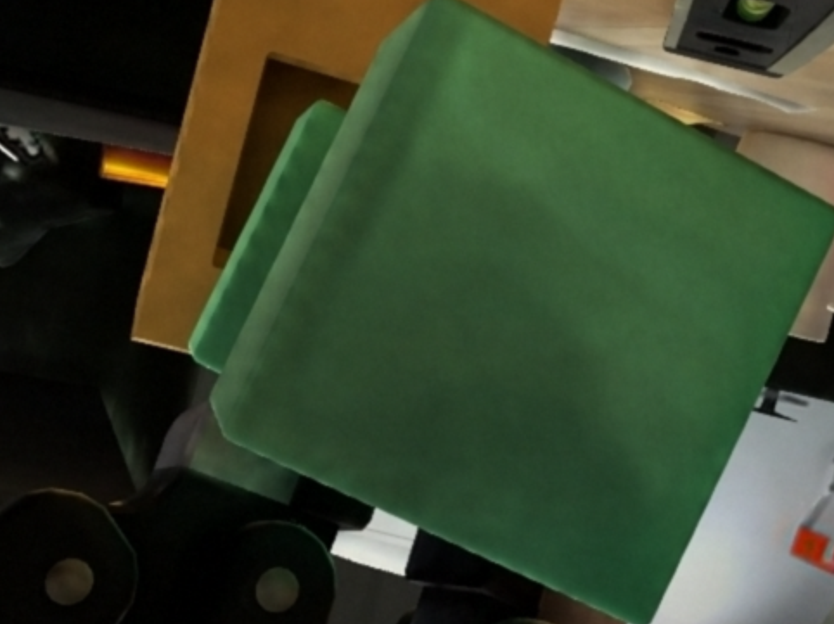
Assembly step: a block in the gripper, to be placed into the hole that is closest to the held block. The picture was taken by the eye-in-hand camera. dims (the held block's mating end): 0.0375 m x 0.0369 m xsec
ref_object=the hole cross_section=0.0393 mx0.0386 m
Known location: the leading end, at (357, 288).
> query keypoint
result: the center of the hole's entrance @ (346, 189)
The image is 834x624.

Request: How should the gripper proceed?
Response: Swing the block's back end 9° down in the image, pivoting on its leading end. Turn it 12° counterclockwise, as seen from its back end. Move the block 0.40 cm right and 1.08 cm up in the image. Then push it straight in.

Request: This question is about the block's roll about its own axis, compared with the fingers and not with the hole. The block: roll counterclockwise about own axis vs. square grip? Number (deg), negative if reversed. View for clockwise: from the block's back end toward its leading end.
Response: -2

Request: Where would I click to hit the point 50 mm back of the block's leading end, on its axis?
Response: (459, 304)

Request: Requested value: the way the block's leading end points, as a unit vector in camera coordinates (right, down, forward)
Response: [-0.15, -0.06, 0.99]

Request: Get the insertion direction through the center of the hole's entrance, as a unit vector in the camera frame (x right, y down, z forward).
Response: [-0.12, -0.21, 0.97]

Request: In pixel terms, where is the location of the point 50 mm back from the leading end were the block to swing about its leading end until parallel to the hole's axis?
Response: (442, 382)

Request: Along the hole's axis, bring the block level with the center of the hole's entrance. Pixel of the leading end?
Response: (323, 250)

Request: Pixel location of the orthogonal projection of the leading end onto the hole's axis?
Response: (385, 213)
